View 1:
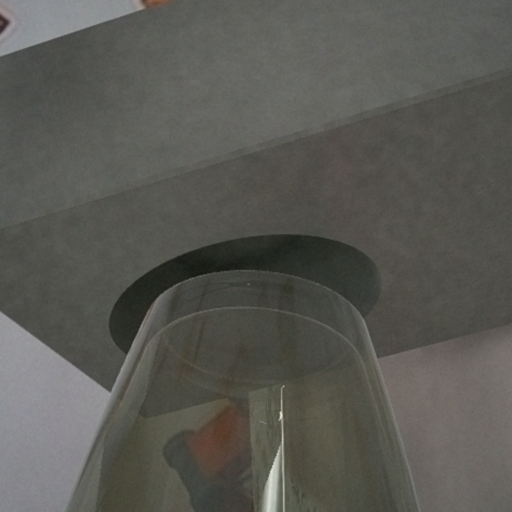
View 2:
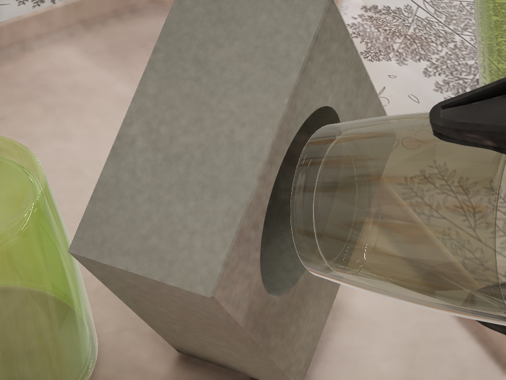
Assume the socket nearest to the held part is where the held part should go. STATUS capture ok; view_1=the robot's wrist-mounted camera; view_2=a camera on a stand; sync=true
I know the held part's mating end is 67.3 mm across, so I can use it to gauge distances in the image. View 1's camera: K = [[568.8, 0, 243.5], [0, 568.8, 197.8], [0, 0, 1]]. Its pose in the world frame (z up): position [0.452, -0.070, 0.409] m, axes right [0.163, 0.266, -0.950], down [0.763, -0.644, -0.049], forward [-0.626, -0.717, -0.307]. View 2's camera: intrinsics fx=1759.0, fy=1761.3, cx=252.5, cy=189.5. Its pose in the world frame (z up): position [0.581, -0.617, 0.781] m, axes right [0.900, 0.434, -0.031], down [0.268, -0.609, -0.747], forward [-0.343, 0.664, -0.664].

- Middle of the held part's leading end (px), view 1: (255, 334)
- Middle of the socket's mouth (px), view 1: (248, 315)
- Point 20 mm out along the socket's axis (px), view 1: (262, 391)
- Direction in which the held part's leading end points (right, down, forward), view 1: [0.07, -0.72, 0.69]
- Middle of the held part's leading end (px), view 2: (324, 200)
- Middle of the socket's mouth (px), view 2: (302, 201)
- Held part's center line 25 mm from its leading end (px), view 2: (388, 205)
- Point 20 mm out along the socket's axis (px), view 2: (354, 217)
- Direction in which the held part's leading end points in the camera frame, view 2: [-0.87, -0.06, 0.48]
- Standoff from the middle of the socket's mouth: 7.0 mm
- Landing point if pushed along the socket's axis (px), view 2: (306, 195)
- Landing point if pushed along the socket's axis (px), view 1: (250, 308)

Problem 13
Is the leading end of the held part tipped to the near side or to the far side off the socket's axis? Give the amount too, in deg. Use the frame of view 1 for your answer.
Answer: 6° to the far side

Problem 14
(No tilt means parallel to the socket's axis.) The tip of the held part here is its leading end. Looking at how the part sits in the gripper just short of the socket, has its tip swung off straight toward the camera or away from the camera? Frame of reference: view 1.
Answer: Its tip has swung 6° away from the camera.

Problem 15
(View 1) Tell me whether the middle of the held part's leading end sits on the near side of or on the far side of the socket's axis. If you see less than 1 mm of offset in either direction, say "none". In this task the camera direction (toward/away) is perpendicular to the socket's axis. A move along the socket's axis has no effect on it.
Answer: Near side

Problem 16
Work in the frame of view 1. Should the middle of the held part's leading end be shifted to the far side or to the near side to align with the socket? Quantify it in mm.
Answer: 3.4 mm to the far side

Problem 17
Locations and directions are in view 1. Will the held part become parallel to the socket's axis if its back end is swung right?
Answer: Yes

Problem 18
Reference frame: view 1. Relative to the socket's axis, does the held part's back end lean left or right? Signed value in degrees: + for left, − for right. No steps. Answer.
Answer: 13

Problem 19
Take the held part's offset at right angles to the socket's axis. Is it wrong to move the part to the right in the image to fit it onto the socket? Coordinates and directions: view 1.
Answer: Yes

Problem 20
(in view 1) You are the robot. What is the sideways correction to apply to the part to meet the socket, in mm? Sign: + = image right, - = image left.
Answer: -0.9 mm

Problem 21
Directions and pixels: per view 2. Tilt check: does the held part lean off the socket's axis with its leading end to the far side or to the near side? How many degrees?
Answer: 9° to the far side
